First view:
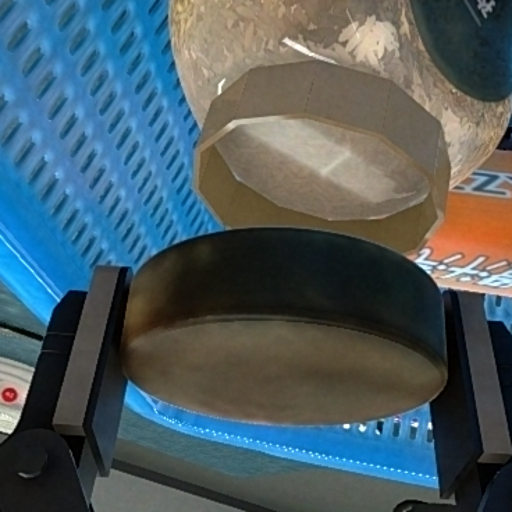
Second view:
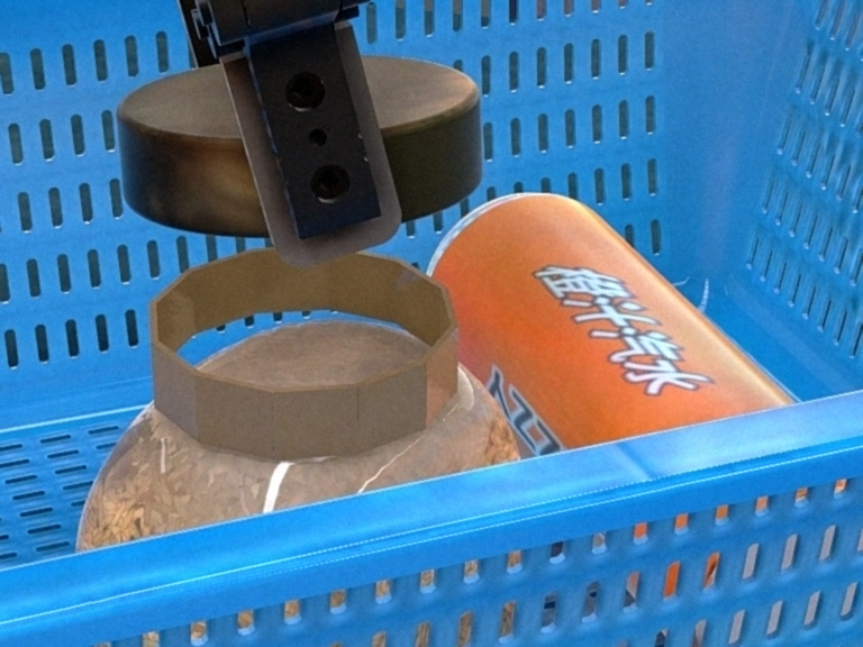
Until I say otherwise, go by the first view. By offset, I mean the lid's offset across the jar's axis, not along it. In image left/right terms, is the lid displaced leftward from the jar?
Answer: Yes
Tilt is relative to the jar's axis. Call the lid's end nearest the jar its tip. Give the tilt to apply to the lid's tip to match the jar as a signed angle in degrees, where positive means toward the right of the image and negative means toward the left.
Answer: +10°
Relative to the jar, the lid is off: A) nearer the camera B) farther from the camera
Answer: B
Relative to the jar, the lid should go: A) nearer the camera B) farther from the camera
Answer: A
